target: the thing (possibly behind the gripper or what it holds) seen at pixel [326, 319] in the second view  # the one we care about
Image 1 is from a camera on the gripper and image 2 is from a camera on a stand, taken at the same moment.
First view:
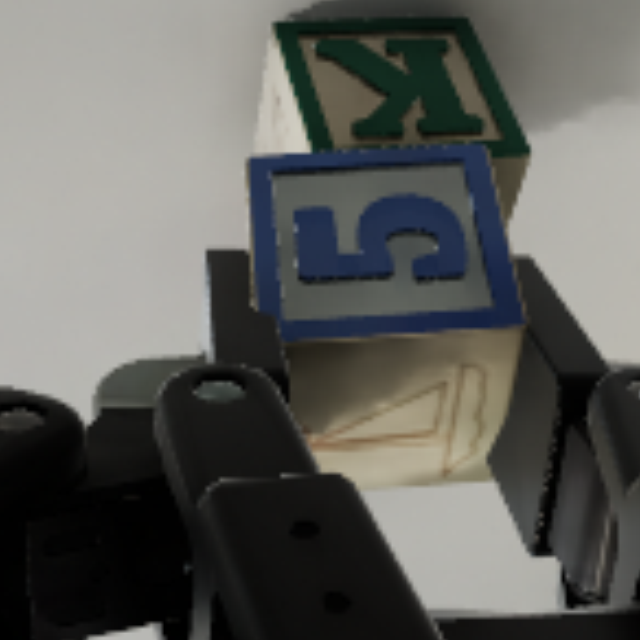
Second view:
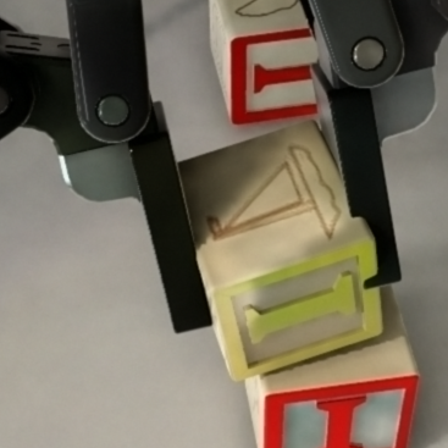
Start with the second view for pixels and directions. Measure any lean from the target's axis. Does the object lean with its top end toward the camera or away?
toward
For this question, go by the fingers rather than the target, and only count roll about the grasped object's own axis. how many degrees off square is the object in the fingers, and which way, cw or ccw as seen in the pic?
6° ccw
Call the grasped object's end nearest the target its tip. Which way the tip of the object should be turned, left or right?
It should be turned to the left.
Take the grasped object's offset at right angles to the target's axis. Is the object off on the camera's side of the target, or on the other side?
the other side
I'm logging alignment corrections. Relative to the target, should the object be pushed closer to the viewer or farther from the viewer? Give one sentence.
It should be pushed closer to the viewer.
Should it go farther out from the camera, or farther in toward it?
Farther in toward the camera, 3.1 mm.
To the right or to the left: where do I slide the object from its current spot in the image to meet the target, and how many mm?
To the right, 8.5 mm
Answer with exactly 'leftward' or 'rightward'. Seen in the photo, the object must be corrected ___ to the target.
rightward
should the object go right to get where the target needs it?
yes
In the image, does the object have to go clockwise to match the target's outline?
Yes.
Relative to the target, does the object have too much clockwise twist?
No.
